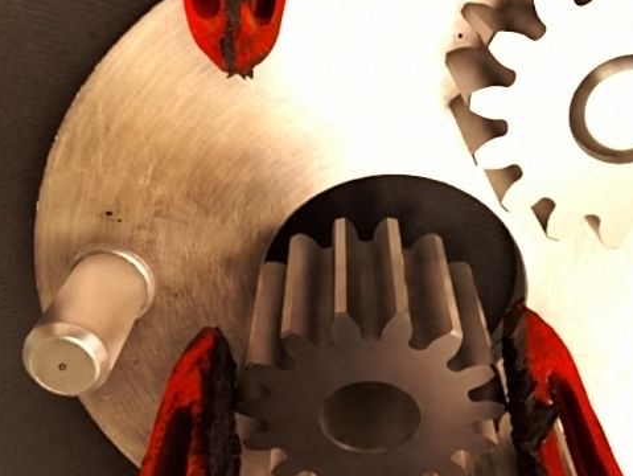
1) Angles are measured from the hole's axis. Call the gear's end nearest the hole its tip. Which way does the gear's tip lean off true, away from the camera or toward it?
Toward
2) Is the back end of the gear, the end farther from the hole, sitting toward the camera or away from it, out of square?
Away from it
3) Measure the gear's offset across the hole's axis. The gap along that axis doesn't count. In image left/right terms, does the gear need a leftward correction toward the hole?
No
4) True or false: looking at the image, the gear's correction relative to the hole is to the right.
True
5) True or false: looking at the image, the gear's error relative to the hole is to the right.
False
